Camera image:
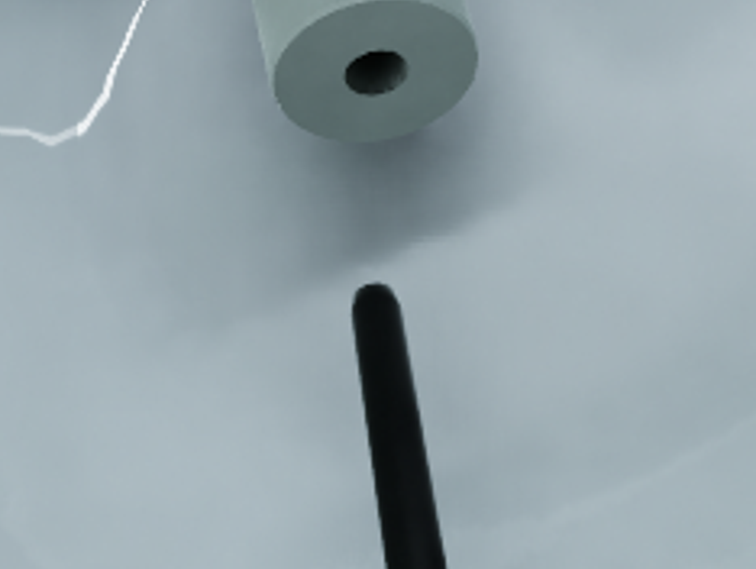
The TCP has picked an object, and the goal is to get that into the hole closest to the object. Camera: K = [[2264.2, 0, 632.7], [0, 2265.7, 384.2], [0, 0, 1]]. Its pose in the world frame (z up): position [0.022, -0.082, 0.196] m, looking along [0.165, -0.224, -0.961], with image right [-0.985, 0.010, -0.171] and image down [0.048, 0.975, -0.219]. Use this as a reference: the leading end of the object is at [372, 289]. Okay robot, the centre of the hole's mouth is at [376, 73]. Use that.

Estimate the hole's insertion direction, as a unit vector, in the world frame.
[0.29, -0.91, -0.29]
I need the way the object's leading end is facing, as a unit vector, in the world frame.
[0.22, -0.94, -0.26]
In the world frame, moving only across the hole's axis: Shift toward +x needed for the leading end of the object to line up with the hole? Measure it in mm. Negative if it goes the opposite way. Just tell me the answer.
-4
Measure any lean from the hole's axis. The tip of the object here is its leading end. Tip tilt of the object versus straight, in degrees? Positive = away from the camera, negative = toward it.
-3°
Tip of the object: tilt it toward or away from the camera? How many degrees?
Away, 3°
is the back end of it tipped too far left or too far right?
left
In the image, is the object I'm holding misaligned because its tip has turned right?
Yes
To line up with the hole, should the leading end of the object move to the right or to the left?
Right
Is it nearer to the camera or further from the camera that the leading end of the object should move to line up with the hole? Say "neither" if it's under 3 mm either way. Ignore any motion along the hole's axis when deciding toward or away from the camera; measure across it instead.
neither
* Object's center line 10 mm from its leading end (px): [390, 404]
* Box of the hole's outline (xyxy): [344, 50, 408, 95]
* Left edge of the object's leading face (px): [349, 293]
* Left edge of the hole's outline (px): [344, 80]
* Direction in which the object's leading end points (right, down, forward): [-0.19, -0.85, 0.50]
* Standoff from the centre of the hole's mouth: 21 mm
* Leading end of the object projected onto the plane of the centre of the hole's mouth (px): [324, 82]
